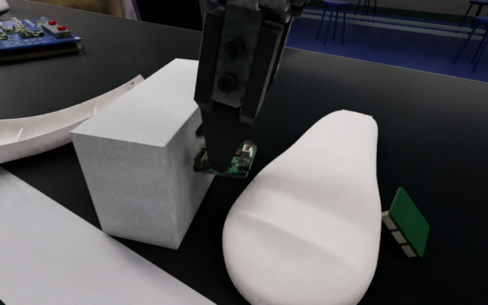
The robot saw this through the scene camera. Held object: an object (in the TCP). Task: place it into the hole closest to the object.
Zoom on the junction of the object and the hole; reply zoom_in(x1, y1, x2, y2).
zoom_in(100, 80, 280, 260)
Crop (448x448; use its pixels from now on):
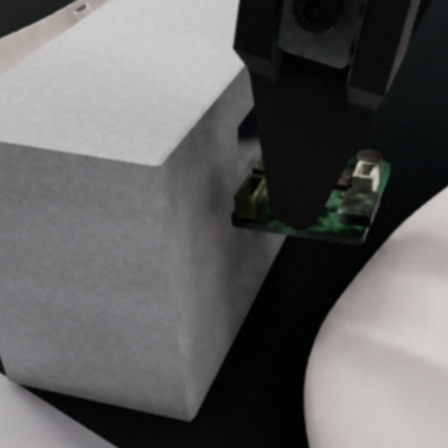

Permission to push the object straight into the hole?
No. Move the object 10.7 mm toward the top of the picture and 10.9 mm further from the camera. Then guide it straight in.
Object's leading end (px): (252, 174)
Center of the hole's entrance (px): (263, 117)
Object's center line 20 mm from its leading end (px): (361, 189)
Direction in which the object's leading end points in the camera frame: [-0.97, -0.13, 0.20]
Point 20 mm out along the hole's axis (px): (363, 132)
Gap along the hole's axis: 3.1 mm
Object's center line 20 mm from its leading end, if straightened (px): (361, 191)
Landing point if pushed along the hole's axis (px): (236, 171)
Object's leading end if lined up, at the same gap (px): (278, 119)
